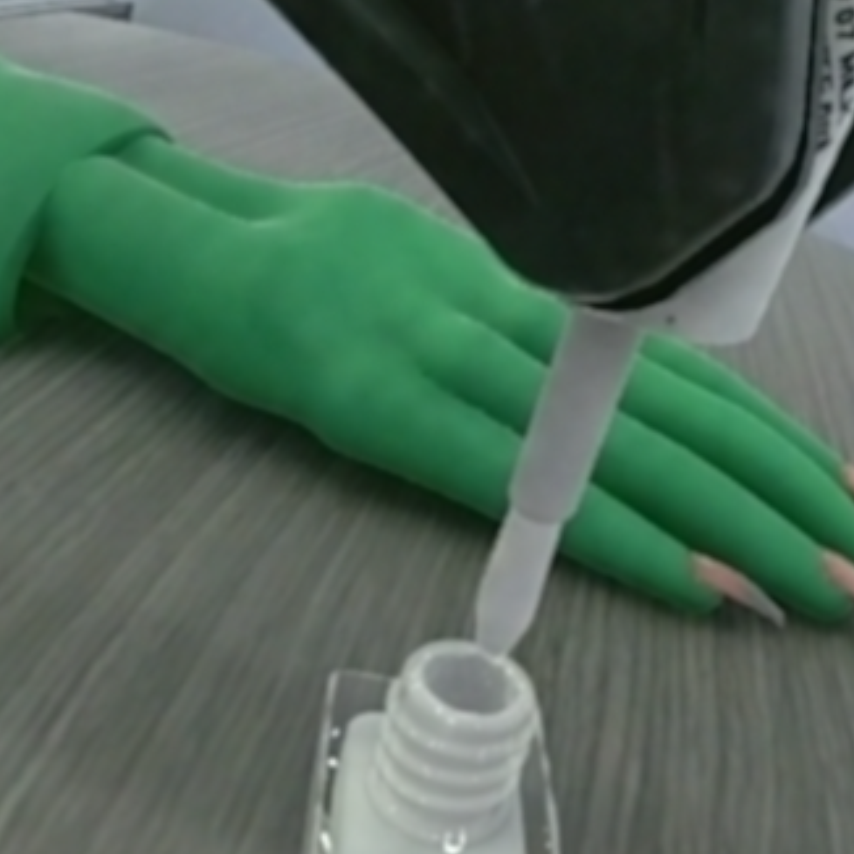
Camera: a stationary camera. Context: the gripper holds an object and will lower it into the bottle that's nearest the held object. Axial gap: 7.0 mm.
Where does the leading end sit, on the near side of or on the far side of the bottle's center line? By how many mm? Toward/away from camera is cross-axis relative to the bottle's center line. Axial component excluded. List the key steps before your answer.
Leading end at (490,649), bottle at (471,680)
Gap along the axis ≈ 7.0 mm
Pushed straight in, it lands at (467,724)
Its miss has a component of 43.0 px to the near side
Scale that way ≈ 8.47 px/mm
Offset = 43.0 / 8.47 = 5.1 mm
Answer: 5.1 mm to the near side
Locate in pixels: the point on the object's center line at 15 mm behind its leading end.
(556,460)
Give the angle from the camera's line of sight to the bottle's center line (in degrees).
53
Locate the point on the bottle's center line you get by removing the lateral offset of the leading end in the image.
(494,606)
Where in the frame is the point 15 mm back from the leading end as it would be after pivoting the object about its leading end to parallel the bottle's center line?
(553,458)
